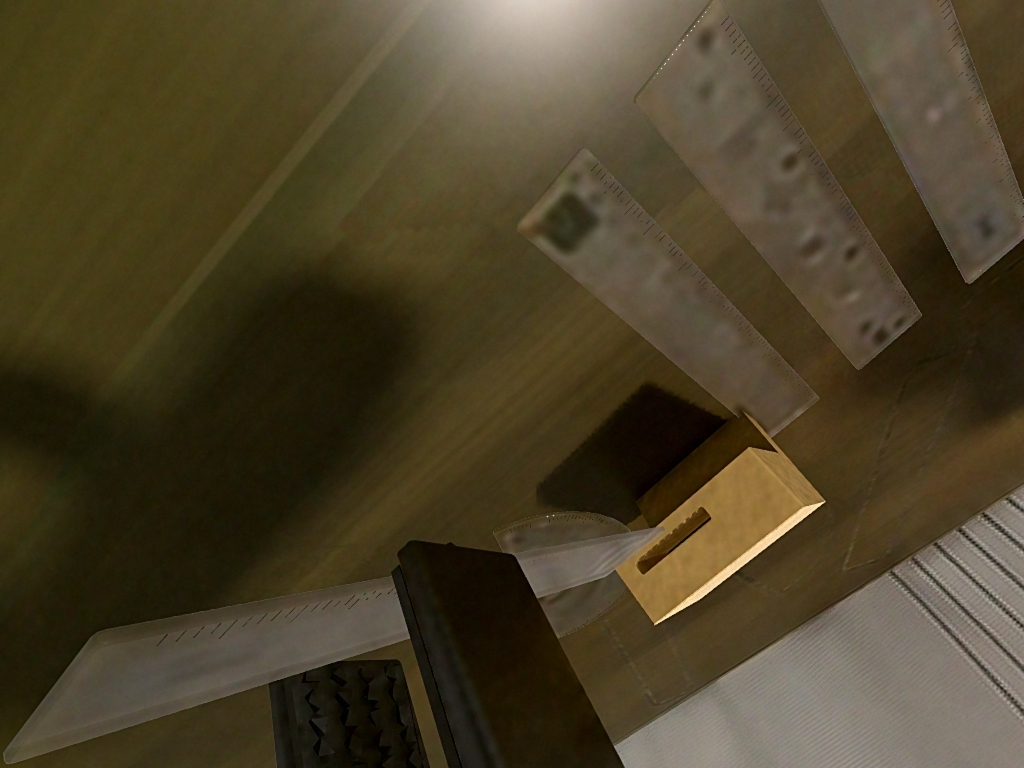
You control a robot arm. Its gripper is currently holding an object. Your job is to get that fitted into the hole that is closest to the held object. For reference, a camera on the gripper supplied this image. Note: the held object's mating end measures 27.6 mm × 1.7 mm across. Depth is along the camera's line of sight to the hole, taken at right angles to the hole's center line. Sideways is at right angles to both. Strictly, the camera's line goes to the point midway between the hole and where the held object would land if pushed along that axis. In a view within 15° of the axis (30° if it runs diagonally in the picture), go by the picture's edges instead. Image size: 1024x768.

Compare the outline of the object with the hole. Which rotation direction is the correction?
Counterclockwise
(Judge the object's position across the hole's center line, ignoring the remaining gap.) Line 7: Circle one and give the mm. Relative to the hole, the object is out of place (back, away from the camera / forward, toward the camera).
Back, away from the camera, 11.4 mm
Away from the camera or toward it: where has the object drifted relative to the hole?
Away from it
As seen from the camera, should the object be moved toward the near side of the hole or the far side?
near
